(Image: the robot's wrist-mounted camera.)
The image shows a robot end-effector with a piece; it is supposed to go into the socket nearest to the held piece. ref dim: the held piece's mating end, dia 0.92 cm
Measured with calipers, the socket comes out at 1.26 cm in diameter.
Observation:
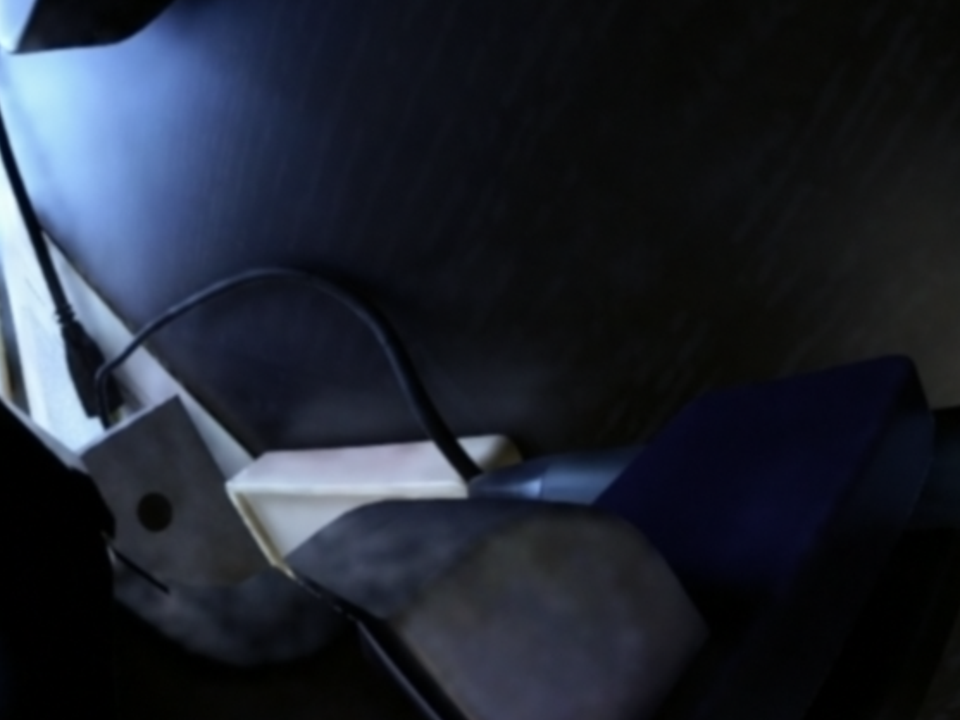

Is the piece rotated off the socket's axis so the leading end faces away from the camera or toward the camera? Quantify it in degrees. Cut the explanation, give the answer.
15° away

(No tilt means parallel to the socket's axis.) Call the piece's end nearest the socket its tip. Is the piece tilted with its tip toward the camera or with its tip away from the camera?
It's tilted 15° with its tip away from the camera.

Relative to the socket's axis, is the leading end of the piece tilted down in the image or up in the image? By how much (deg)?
3° up

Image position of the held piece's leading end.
[478, 490]

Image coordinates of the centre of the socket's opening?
[155, 512]

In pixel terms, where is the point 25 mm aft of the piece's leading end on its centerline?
[589, 489]

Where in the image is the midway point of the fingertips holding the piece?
[839, 474]

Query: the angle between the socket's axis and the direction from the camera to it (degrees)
19

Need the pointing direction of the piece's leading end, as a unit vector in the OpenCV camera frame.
[-0.60, 0.19, 0.78]

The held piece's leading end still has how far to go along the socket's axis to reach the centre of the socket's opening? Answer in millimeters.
143.5 mm

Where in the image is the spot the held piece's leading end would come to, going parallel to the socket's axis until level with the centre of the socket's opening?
[154, 510]
